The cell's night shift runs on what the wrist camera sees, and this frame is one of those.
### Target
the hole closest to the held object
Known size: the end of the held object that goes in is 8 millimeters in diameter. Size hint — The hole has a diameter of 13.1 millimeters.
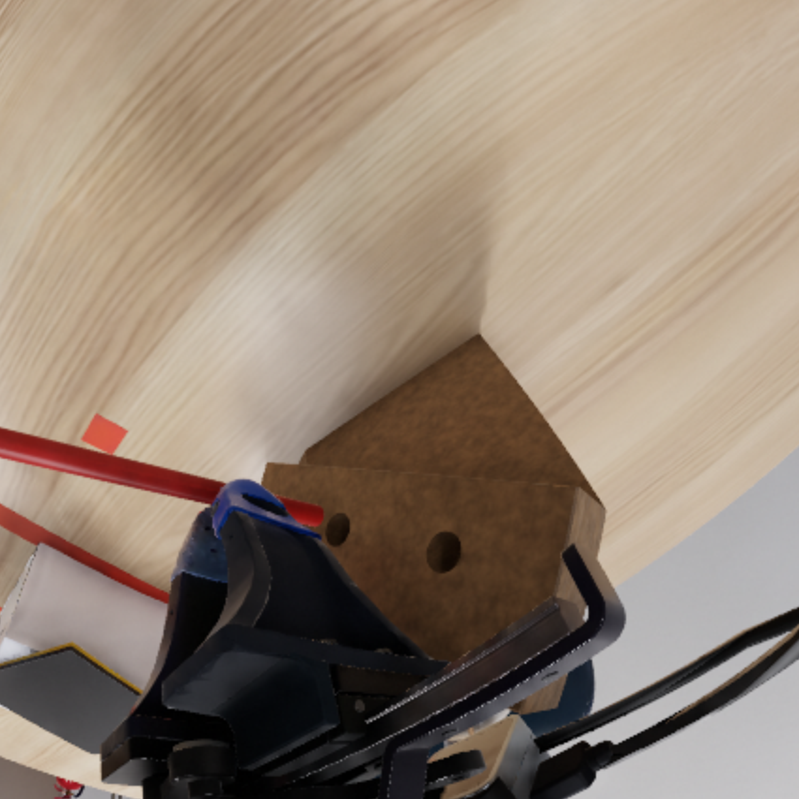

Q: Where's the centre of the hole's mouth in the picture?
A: (337, 529)

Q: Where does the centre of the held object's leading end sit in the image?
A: (320, 516)

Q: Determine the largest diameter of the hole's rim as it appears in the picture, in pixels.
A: 35 px

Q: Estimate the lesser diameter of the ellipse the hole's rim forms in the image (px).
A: 23 px

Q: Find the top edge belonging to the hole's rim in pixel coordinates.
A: (342, 512)

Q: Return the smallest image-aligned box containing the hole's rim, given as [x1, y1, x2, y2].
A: [325, 512, 350, 546]

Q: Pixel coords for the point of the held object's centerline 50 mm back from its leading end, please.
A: (201, 489)

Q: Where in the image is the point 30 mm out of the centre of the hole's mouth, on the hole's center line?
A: (274, 509)

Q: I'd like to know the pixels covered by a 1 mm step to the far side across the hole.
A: 1.8

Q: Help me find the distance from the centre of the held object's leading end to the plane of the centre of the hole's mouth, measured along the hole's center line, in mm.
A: 8 mm

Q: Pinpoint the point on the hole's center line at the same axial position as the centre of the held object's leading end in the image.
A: (322, 524)

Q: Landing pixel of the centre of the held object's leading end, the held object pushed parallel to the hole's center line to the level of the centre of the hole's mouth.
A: (335, 521)

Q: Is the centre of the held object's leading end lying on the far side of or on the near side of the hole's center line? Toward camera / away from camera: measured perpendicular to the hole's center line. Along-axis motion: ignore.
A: Far side

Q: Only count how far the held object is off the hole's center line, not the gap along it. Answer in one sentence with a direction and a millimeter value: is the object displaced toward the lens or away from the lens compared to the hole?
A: It is displaced 2 mm away from the lens.

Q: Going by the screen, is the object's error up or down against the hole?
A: The error is up on the screen.

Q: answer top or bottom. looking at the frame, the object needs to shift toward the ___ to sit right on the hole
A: bottom

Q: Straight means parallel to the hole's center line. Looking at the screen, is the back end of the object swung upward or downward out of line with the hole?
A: downward

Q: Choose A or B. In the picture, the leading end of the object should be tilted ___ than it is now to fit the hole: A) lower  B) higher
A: A
